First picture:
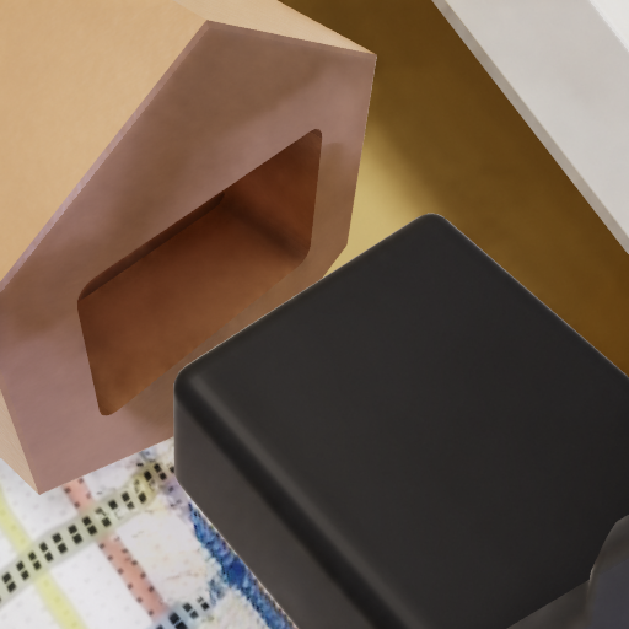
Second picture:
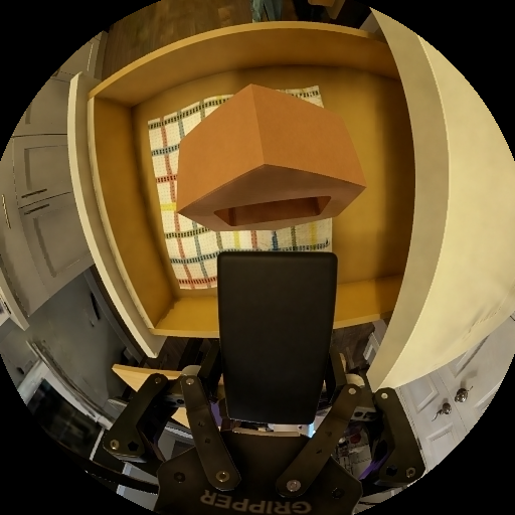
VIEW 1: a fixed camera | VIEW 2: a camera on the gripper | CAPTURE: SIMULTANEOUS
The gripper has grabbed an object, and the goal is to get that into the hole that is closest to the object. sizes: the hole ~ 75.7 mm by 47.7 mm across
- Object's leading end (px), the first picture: (299, 337)
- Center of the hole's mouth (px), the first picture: (213, 271)
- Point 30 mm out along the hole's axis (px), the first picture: (308, 340)
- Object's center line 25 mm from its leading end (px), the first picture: (374, 414)
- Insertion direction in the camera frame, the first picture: [-0.76, -0.54, 0.37]
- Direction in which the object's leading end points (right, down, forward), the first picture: [-0.66, -0.66, 0.36]
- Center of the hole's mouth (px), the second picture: (273, 212)
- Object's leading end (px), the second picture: (277, 251)
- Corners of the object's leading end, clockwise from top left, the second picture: (217, 251), (235, 250), (322, 251), (337, 252)
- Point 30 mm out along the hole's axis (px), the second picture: (278, 254)
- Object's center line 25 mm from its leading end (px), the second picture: (277, 286)
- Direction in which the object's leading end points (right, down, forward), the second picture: [0.00, -1.00, -0.04]
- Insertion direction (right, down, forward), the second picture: [-0.11, -0.99, 0.07]
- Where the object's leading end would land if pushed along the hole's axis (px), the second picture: (273, 213)
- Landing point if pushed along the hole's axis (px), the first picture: (212, 274)

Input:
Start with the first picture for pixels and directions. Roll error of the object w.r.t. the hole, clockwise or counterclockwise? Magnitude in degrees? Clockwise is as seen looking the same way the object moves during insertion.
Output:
1.0° counterclockwise

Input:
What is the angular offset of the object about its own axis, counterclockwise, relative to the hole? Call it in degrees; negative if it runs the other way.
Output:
1.0

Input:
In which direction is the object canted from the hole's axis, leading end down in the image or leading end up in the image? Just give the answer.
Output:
Up

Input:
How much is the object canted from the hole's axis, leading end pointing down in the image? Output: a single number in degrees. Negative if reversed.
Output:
-8.9

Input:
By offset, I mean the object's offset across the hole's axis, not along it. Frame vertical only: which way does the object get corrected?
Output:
Toward the top

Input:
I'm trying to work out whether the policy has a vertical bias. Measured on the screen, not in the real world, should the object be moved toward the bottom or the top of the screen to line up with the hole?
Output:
Top

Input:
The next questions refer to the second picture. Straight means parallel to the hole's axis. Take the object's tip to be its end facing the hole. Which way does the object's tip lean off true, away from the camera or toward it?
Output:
Toward

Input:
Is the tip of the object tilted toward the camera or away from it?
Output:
toward

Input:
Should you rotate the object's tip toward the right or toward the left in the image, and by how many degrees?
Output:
Toward the left, 7.1°

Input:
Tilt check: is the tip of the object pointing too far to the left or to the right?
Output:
right
